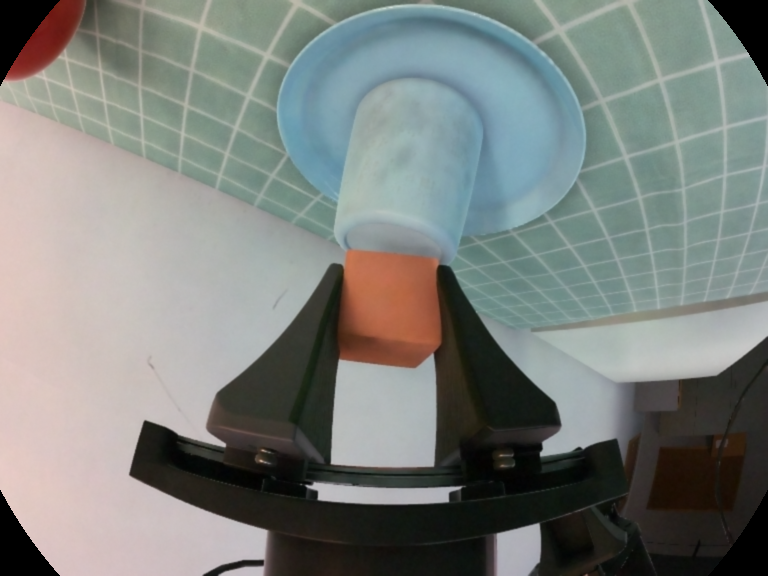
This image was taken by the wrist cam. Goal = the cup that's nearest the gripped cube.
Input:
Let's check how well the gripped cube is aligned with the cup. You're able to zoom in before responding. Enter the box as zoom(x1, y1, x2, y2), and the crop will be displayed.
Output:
zoom(260, 110, 510, 360)
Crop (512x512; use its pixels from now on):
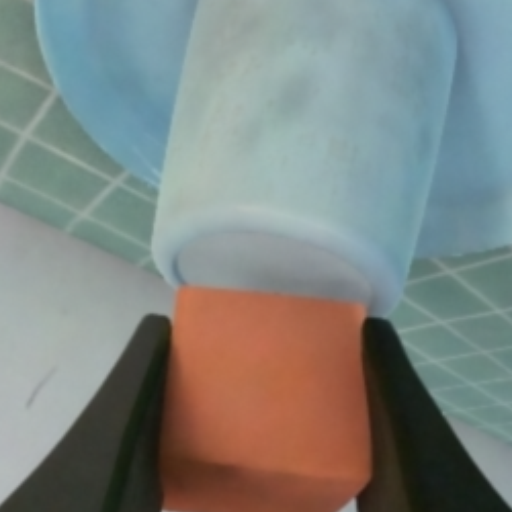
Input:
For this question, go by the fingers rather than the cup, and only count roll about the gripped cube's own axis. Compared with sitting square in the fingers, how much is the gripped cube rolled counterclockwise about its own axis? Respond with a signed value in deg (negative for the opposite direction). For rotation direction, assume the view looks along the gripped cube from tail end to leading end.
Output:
-6
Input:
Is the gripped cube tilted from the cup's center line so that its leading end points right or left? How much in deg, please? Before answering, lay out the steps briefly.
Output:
Leading end at [260, 341]
30 mm back along its center line: [254, 482]
If it were straight, that would be at [229, 485]
The difference has a component of 22.6 px right
At about 5.32 px/mm, that's 22.6 / 5.32 = 4.2 mm
Its tail end leans asin(4.2 / 30) = 8° that way, so its leading end points left
Final answer: 8 degrees left
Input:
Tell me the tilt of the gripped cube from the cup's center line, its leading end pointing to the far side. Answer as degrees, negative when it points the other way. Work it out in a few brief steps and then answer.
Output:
If it were straight, the gripped cube would be seen about 70° from end-on
It's seen about 60° from end-on
Its tail end leans 70 - 60 = 10° to the near side, so its leading end points to the far side
Final answer: 10
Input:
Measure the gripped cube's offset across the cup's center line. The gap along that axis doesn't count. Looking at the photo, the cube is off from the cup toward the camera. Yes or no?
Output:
Yes
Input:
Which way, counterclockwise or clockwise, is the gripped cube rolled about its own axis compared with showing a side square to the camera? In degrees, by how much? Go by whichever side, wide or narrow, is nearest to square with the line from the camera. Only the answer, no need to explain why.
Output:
7 degrees clockwise
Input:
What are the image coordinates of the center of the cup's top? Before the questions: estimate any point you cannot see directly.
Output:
[273, 284]
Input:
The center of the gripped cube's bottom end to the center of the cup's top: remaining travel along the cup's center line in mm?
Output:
15.2 mm
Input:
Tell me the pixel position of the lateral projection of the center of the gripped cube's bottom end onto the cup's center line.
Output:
[260, 347]
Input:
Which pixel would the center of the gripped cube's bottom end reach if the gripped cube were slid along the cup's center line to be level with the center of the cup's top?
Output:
[274, 276]
